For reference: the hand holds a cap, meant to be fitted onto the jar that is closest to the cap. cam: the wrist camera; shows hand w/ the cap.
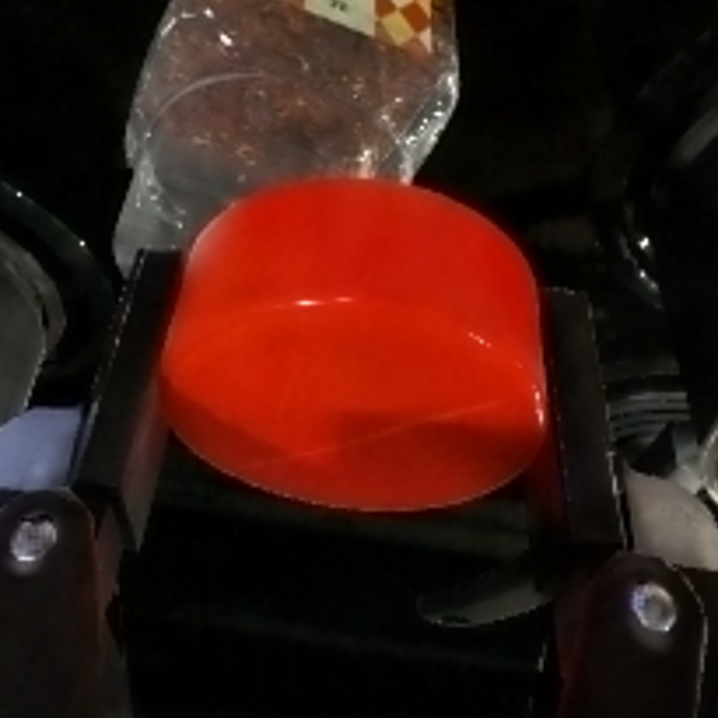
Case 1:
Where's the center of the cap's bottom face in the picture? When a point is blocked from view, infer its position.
(358, 299)

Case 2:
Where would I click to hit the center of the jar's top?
(258, 270)

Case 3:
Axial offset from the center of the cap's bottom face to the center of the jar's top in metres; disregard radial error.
0.0071 m

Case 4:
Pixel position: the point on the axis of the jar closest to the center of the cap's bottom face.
(252, 306)

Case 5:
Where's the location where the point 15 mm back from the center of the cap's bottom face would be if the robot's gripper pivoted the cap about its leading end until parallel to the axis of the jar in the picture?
(353, 386)

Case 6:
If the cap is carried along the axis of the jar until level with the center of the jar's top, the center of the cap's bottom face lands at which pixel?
(360, 262)

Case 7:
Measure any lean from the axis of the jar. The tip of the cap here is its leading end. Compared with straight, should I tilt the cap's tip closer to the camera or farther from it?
Closer to the camera.

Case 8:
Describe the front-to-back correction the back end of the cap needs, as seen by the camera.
Leaning away from the camera

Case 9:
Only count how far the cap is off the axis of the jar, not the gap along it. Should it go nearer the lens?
No

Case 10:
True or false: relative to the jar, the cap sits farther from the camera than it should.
False

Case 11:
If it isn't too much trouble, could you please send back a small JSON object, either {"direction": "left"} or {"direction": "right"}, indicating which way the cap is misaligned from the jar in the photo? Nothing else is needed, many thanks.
{"direction": "right"}

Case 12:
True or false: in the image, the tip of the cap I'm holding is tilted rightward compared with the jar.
True

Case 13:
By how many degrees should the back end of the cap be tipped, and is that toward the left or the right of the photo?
2°, toward the right.
